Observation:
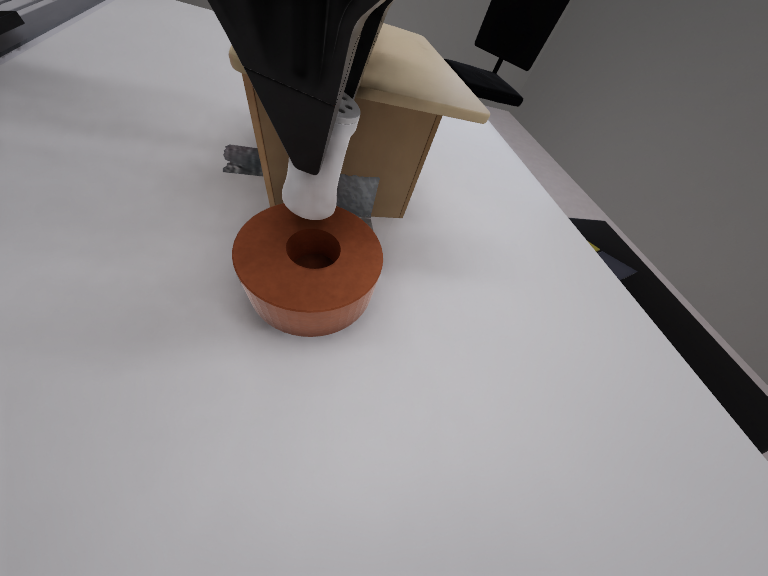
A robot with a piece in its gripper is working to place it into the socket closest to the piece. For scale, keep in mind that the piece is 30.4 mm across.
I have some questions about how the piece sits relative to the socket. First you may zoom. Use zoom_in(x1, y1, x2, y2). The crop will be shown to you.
zoom_in(220, 130, 380, 290)
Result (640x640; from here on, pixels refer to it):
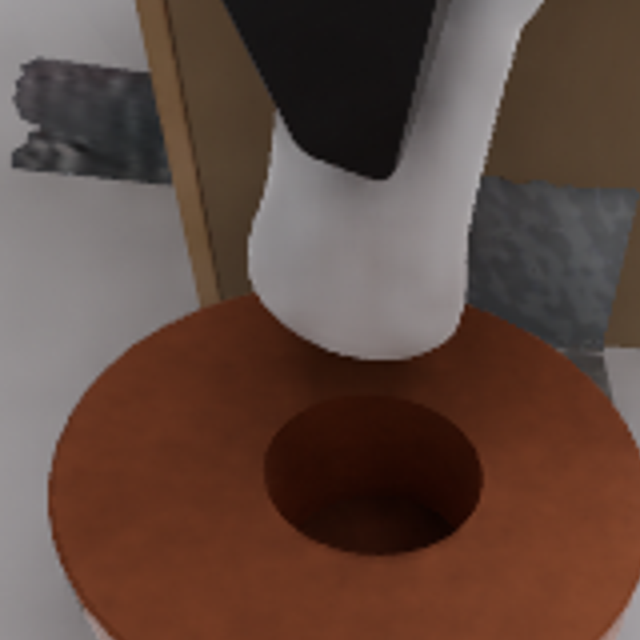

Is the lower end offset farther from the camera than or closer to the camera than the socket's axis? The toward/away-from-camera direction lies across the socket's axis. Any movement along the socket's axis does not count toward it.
Farther

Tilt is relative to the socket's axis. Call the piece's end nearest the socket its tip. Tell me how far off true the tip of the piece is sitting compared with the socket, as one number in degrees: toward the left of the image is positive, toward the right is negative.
9°

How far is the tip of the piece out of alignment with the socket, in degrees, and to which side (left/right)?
9 degrees, left
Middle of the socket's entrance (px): (376, 470)
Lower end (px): (358, 291)
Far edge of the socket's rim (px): (373, 394)
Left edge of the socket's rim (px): (263, 468)
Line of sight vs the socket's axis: 41°
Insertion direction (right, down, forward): [-0.23, 0.52, 0.82]
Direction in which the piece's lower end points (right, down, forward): [-0.38, 0.51, 0.77]
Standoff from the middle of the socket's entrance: 15 mm
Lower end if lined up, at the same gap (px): (375, 399)
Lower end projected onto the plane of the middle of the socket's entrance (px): (361, 366)
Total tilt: 9°
